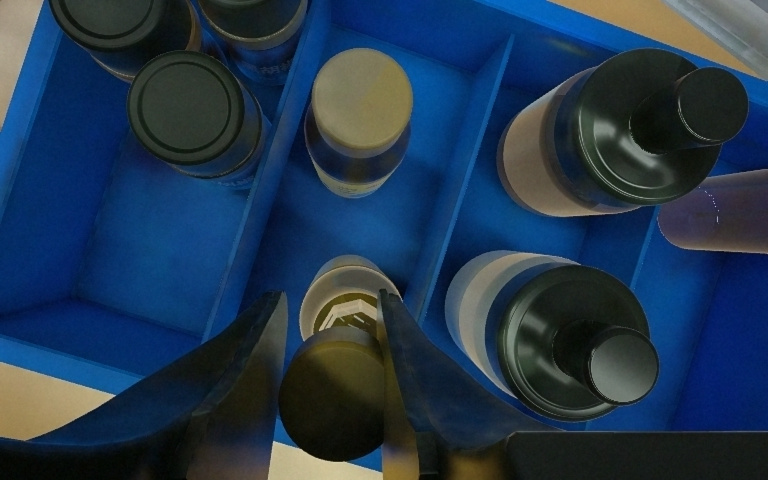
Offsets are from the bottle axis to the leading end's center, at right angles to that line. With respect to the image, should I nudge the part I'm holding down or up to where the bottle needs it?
up

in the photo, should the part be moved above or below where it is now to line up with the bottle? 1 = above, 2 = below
1

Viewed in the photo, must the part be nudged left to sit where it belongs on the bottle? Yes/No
No

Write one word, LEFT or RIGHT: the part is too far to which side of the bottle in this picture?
LEFT
